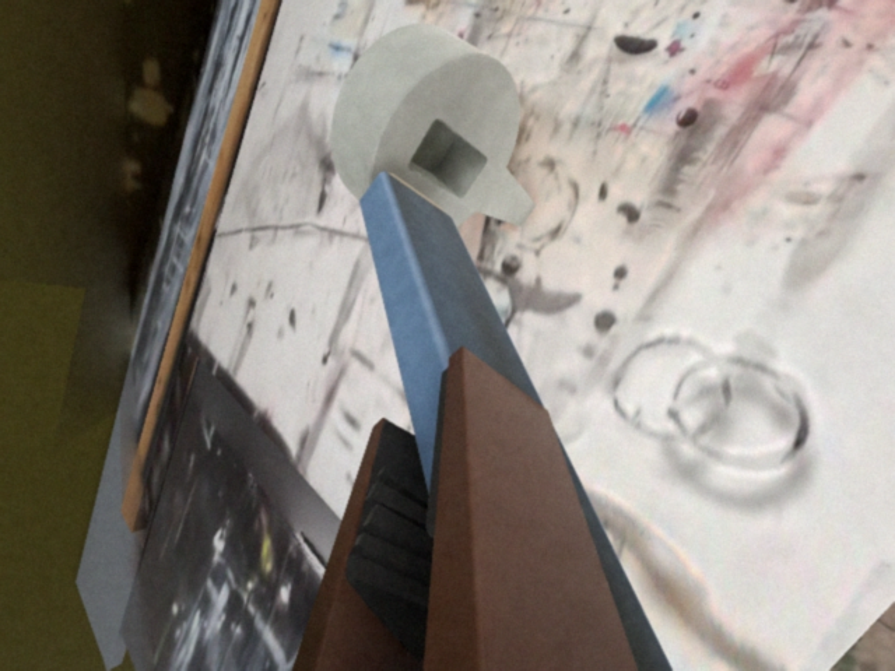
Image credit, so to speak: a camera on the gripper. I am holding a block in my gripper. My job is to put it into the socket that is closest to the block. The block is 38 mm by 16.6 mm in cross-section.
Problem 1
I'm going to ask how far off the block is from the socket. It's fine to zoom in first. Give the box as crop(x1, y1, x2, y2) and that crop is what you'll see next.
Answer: crop(190, 10, 600, 420)
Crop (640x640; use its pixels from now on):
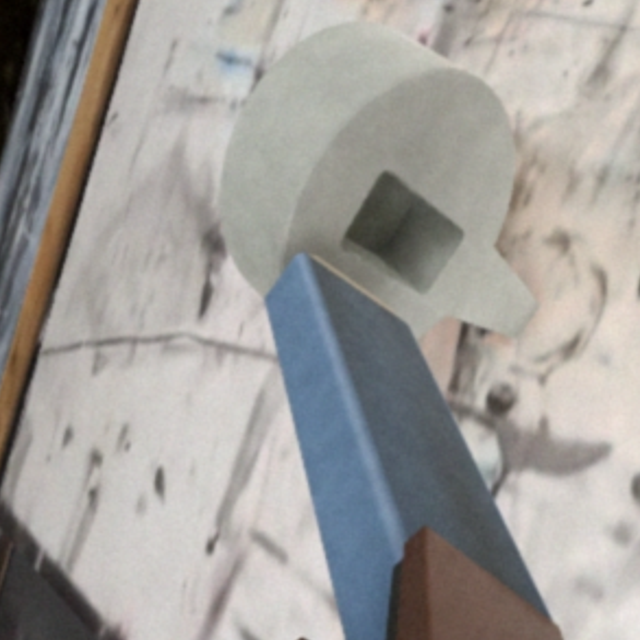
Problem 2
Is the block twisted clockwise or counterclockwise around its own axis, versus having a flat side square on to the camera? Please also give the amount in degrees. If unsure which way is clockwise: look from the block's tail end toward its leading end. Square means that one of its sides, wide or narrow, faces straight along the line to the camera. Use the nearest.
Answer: counterclockwise, 33.2°
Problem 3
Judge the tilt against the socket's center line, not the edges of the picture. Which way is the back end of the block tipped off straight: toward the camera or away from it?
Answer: The back end is tipped toward the camera.
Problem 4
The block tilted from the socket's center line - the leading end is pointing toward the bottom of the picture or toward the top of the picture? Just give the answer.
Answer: up
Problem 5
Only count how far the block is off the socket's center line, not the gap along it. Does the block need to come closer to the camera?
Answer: No.
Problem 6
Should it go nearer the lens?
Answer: No
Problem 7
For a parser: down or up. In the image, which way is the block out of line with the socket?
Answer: down
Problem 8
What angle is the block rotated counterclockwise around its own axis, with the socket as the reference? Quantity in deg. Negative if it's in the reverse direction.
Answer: -1.4
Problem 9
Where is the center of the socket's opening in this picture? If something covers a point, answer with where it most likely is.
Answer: (407, 239)
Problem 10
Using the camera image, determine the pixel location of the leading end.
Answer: (337, 305)
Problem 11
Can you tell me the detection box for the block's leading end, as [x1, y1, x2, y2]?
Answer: [270, 248, 398, 353]
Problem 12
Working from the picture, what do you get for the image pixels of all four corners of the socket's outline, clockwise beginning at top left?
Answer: (385, 165), (467, 233), (425, 296), (337, 246)
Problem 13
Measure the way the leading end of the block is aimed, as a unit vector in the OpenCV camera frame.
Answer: [-0.27, -0.75, 0.61]
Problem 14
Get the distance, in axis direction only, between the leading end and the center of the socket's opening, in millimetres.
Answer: 8 mm
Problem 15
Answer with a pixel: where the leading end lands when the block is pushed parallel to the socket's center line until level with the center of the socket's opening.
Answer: (319, 288)
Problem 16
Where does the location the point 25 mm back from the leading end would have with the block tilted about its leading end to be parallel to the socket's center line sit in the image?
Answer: (394, 360)
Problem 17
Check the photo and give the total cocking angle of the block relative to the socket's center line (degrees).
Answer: 23.3°
